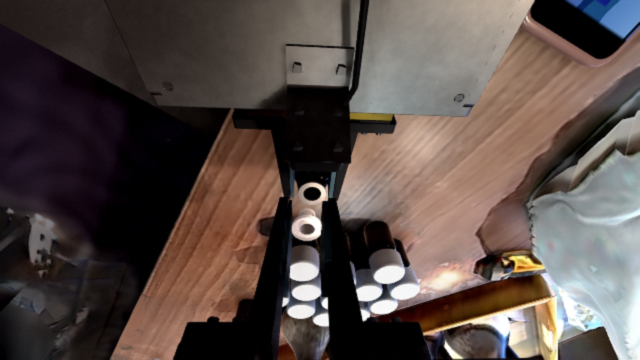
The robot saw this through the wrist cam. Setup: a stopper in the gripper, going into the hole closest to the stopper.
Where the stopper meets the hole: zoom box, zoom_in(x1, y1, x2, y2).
zoom_in(250, 150, 350, 250)
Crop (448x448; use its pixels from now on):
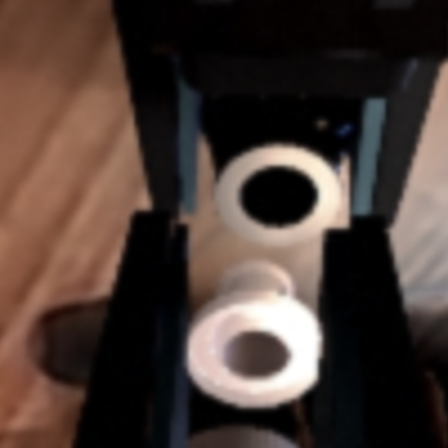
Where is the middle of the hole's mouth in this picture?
(278, 196)
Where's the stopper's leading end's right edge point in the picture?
(295, 289)
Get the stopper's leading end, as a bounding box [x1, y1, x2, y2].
[217, 258, 295, 319]
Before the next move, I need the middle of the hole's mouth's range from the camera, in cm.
17.3 cm
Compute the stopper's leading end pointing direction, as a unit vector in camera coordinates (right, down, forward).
[-0.03, -0.53, 0.85]
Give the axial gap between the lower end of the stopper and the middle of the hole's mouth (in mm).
22
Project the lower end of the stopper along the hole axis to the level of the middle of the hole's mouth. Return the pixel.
(257, 183)
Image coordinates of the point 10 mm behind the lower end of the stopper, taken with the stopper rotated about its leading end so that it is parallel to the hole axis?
(256, 346)
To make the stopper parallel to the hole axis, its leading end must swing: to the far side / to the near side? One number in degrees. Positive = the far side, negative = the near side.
-3
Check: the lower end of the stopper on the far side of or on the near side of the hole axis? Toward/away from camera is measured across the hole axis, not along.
Near side
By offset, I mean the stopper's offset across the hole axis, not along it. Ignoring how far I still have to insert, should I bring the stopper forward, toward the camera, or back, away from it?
I should bring it back.
